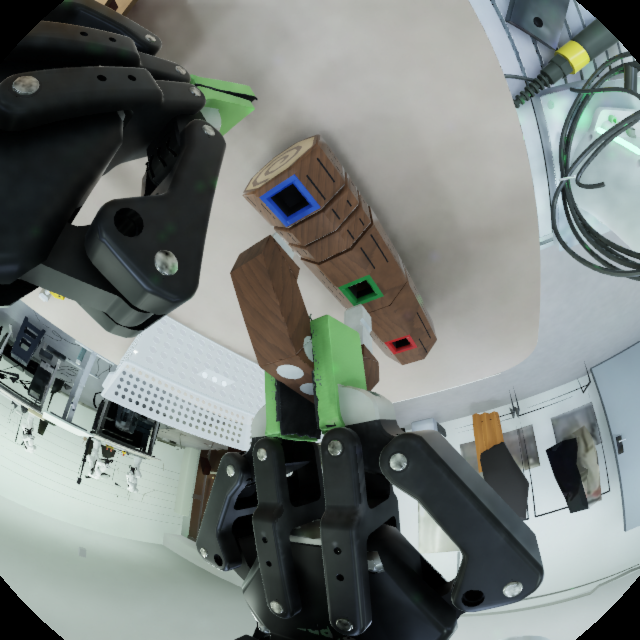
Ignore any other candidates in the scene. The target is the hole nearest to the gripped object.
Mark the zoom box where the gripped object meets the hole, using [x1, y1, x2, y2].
[310, 250, 410, 350]
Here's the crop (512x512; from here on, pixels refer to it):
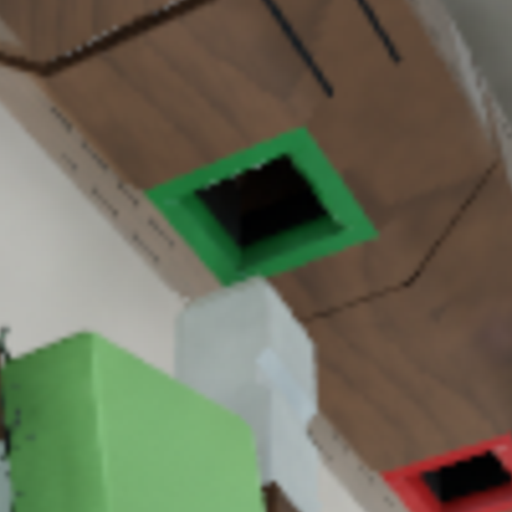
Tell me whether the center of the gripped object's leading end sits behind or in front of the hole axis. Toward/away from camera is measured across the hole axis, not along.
behind
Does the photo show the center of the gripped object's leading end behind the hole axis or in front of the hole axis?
behind
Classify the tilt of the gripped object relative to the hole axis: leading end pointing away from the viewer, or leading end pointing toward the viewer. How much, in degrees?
away, 5°
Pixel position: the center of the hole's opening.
(263,213)
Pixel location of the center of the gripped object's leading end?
(244,309)
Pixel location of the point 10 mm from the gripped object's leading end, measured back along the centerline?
(245,373)
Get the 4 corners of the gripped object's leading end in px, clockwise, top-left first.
(186,296), (262,267), (302,321), (227,348)
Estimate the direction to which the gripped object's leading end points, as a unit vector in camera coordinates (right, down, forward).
[0.09, -0.74, 0.67]
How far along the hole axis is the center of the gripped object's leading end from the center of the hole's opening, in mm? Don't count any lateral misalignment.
10 mm
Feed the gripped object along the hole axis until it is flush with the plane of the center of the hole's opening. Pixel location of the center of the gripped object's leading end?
(240,242)
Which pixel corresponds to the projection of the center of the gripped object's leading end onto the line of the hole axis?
(268,280)
